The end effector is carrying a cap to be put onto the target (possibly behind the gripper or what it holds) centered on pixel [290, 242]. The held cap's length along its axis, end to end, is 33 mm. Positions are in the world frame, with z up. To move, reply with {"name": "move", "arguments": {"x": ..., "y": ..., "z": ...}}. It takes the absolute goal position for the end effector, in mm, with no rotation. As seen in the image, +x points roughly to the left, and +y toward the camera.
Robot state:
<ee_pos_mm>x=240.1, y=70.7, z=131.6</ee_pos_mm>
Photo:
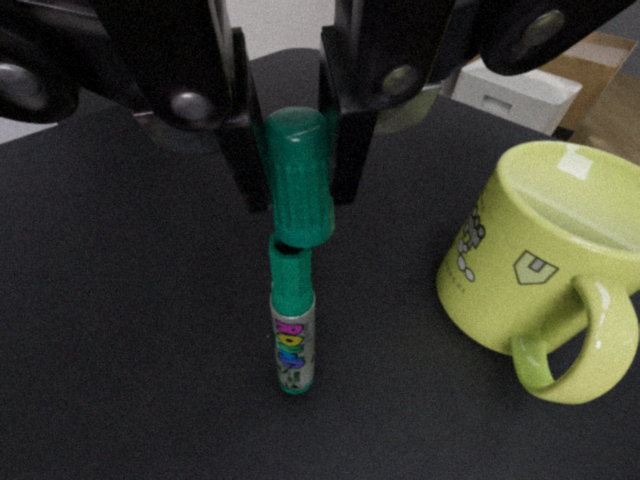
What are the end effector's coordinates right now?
x=240.1, y=70.7, z=131.6
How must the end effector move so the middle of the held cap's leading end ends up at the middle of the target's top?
{"name": "move", "arguments": {"x": 244.5, "y": 73.7, "z": 128.3}}
